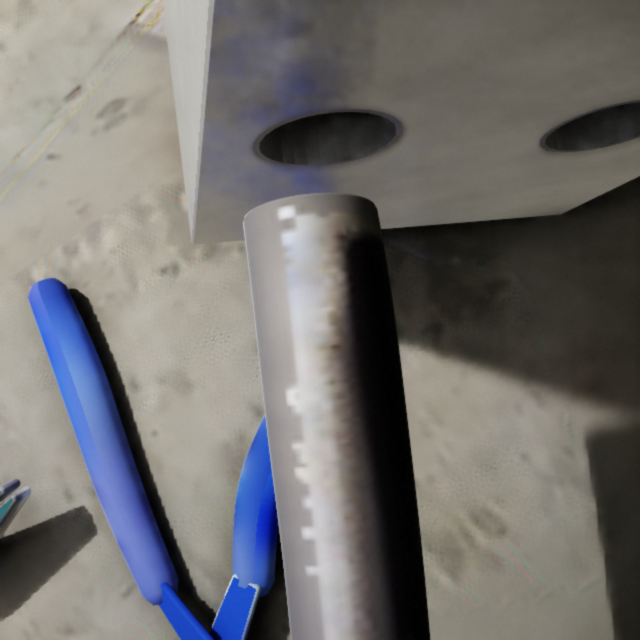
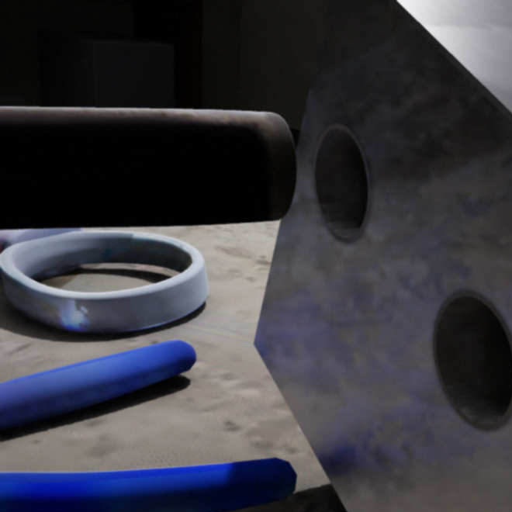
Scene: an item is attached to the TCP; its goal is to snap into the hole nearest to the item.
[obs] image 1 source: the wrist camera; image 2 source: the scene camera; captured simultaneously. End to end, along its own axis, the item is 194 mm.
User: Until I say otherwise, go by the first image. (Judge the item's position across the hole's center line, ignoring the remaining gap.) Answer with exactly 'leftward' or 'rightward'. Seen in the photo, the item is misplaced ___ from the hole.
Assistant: leftward
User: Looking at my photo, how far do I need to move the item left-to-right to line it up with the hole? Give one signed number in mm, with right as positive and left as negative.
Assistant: +3.9 mm
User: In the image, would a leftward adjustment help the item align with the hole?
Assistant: No
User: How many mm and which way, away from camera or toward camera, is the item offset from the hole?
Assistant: 1.7 mm toward the camera.
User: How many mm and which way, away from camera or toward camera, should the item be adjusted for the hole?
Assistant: 1.7 mm away from the camera.
